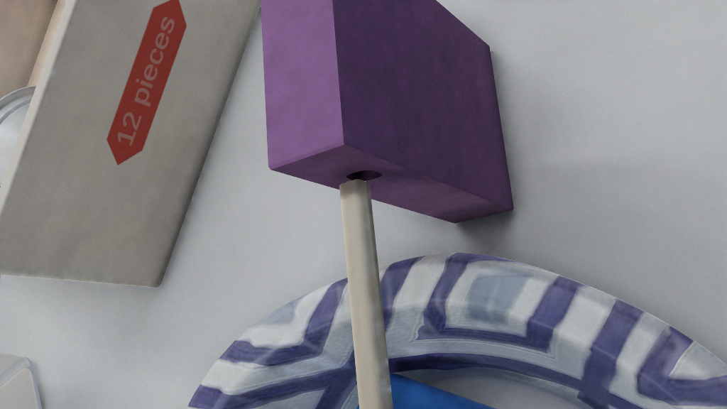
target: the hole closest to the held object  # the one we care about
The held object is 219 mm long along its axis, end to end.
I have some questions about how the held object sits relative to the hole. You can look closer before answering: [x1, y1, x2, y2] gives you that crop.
[260, 120, 470, 330]
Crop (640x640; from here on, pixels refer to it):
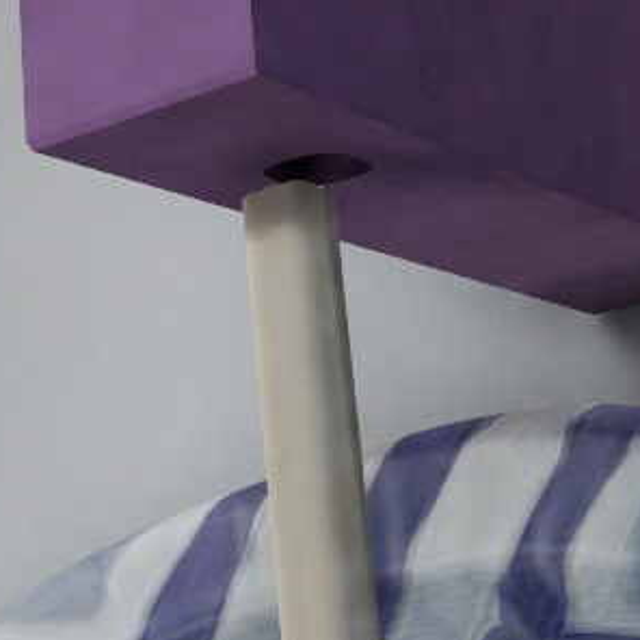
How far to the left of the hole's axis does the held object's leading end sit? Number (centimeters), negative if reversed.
0.19
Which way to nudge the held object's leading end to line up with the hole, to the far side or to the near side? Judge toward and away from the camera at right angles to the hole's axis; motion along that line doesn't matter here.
Far side
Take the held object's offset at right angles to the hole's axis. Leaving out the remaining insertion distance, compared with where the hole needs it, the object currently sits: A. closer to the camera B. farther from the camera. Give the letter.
A
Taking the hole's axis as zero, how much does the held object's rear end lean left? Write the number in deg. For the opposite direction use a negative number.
-1
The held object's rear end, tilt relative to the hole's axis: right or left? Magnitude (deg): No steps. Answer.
1° right
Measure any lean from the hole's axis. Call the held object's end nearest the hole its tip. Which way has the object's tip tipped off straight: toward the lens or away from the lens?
Away from the lens, by 3°.
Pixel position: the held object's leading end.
[288, 194]
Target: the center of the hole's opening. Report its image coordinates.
[317, 170]
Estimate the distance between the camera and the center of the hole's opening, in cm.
11.8 cm
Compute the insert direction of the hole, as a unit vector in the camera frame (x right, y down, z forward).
[-0.08, -0.96, 0.26]
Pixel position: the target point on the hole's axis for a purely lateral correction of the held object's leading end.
[320, 206]
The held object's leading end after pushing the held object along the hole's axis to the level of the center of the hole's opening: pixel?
[284, 156]
